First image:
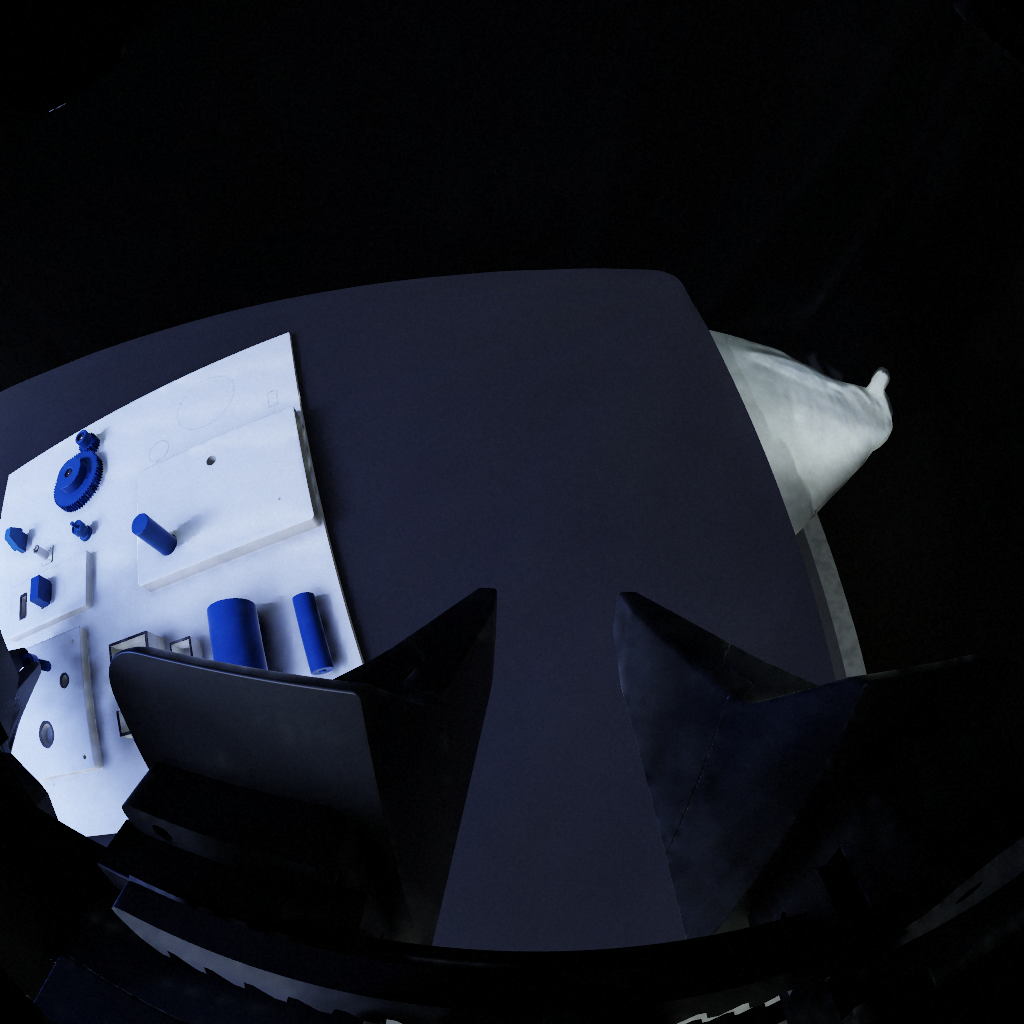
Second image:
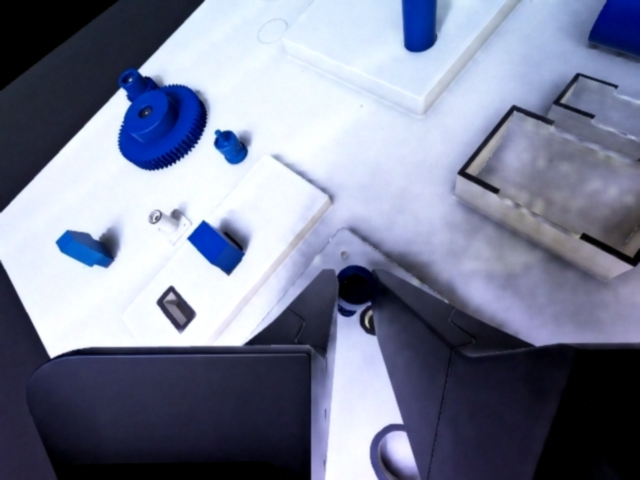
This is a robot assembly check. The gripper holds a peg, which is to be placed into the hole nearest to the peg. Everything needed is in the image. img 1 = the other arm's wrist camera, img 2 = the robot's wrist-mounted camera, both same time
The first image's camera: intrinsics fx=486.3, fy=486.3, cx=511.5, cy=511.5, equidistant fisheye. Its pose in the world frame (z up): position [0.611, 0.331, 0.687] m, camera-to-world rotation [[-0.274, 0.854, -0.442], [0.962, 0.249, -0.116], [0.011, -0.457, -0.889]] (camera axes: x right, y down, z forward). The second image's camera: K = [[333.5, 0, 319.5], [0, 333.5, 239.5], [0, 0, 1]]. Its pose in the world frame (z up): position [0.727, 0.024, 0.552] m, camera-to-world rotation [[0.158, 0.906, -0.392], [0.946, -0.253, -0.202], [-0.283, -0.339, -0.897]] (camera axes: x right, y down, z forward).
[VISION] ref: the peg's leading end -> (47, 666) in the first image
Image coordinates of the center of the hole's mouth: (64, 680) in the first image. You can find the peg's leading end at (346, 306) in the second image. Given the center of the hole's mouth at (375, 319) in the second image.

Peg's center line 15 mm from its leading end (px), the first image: (37, 664)

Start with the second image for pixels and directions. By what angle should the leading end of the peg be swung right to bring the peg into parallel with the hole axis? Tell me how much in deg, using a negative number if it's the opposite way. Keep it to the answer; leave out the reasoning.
17

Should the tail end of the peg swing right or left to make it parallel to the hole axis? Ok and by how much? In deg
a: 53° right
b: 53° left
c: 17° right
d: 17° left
d

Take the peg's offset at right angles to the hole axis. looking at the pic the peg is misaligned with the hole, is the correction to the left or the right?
to the right

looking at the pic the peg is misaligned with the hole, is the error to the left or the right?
to the left
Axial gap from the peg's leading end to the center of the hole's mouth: 15.3 mm

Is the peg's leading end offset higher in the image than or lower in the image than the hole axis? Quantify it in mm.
3.3 mm higher
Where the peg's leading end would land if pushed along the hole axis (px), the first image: (61, 670)
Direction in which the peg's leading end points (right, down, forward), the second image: [-0.01, 0.40, 0.91]

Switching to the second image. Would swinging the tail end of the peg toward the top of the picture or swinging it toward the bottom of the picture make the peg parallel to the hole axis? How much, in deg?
3° down
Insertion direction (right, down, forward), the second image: [0.28, 0.34, 0.90]
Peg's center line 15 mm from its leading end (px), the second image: (350, 296)
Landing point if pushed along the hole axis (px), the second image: (354, 312)
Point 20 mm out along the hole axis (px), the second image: (367, 312)
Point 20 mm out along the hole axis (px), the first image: (46, 674)
